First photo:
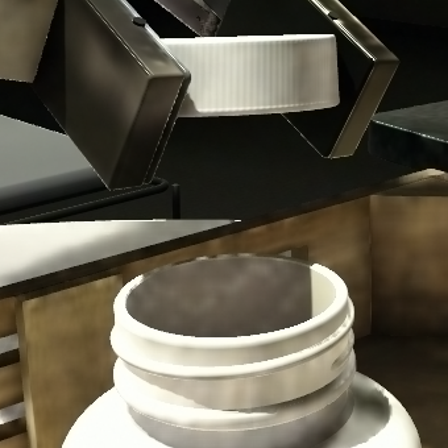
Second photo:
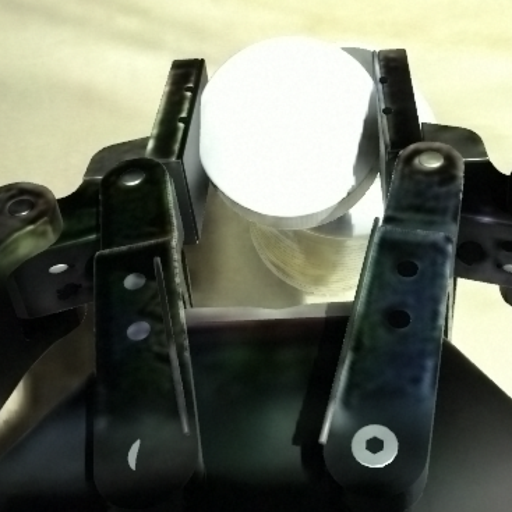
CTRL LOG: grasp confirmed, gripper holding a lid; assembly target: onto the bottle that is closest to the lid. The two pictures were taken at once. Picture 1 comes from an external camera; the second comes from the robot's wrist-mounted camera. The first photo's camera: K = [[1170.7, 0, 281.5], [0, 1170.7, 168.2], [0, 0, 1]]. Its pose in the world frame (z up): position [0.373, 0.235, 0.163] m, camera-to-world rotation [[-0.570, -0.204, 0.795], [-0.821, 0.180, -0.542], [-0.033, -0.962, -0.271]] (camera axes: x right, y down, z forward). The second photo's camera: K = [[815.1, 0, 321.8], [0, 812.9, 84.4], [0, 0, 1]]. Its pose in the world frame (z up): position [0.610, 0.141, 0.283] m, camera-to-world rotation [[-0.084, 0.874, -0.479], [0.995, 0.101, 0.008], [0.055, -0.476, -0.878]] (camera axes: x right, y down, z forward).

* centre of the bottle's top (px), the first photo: (231, 292)
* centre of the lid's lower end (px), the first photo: (218, 107)
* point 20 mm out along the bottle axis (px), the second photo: (359, 59)
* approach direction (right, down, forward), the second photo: [-0.06, 0.48, 0.88]
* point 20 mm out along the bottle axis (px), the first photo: (225, 163)
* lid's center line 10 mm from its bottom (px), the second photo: (289, 124)
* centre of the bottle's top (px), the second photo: (352, 98)

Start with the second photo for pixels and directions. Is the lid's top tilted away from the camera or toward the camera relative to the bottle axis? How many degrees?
7° toward

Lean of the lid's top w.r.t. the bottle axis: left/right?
left
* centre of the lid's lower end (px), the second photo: (293, 138)
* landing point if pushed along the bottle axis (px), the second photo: (290, 177)
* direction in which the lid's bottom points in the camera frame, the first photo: [0.03, 0.99, 0.12]

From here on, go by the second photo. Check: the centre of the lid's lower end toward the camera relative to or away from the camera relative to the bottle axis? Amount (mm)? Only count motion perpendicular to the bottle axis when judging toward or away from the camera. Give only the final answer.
23.7 mm toward
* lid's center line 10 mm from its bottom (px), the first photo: (216, 46)
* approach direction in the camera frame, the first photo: [0.03, 0.96, 0.27]
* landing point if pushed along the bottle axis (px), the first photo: (224, 234)
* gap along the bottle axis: 22.2 mm

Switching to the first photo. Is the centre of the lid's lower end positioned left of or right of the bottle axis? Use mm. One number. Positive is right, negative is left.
-0.6
